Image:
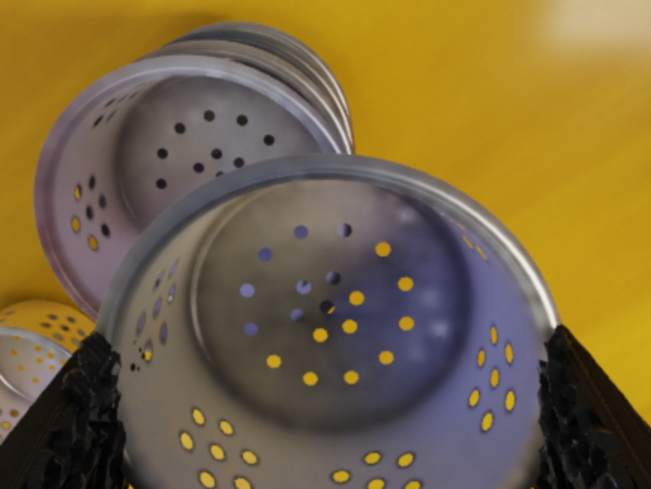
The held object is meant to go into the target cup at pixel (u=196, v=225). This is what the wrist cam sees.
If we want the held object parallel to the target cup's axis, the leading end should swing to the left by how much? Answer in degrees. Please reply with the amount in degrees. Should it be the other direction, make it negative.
2

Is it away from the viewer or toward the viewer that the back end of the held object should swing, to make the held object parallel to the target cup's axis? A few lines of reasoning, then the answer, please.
If it were straight, the held object would be seen about 30° from end-on
It's seen about 22° from end-on
Its back end leans 30 - 22 = 8° toward the viewer, so its leading end points away from the viewer
So: Away

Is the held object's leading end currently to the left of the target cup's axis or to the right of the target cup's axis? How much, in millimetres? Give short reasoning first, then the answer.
Leading end at (326, 306), target cup at (196, 225)
Gap along the axis ≈ 13.6 mm
Pushed straight in, it lands at (327, 276)
Its miss has a component of 138.8 px to the right
Scale that way ≈ 4.41 px/mm
Offset = 138.8 / 4.41 = 31.5 mm
So: Right, 31.5 mm

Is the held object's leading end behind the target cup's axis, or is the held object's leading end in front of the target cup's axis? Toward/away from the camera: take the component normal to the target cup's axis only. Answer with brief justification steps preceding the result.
Leading end at (326, 306), target cup at (196, 225)
Gap along the axis ≈ 13.6 mm
Pushed straight in, it lands at (327, 276)
Its miss has a component of 18.9 px away from the viewer
Scale that way ≈ 3.97 px/mm
Offset = 18.9 / 3.97 = 4.8 mm
So: Behind
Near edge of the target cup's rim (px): (225, 75)
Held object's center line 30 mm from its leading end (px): (325, 374)
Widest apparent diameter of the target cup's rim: 307 px
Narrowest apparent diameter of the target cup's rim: 274 px
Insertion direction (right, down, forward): [0.05, -0.40, 0.92]
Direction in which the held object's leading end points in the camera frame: [0.05, -0.26, 0.96]
